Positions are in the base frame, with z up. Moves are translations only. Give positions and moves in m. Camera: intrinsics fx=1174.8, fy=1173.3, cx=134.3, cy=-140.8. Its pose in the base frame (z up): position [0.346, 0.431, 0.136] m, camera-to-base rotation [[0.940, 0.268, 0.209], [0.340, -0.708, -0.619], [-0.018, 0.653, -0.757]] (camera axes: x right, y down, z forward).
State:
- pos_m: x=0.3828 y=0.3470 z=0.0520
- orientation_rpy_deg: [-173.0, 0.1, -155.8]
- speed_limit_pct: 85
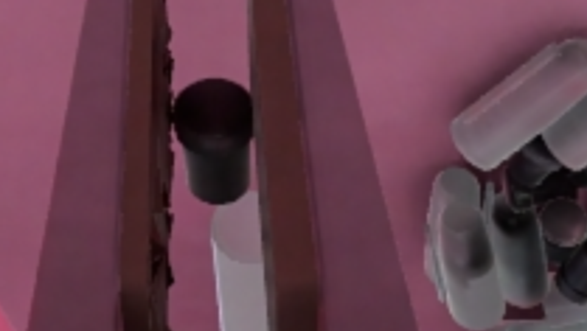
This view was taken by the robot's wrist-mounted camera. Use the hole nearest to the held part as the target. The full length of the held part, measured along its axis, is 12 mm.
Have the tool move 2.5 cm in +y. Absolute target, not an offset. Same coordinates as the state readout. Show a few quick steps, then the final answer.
Now at x=0.3828 y=0.3470 z=0.0520
Move by x=0.0000 y=0.0250 z=0.0000
x: 0.3828 + 0.0000 = 0.3828
y: 0.3470 + 0.0250 = 0.3720
z: 0.0520 + 0.0000 = 0.0520
Answer: x=0.3828 y=0.3720 z=0.0520
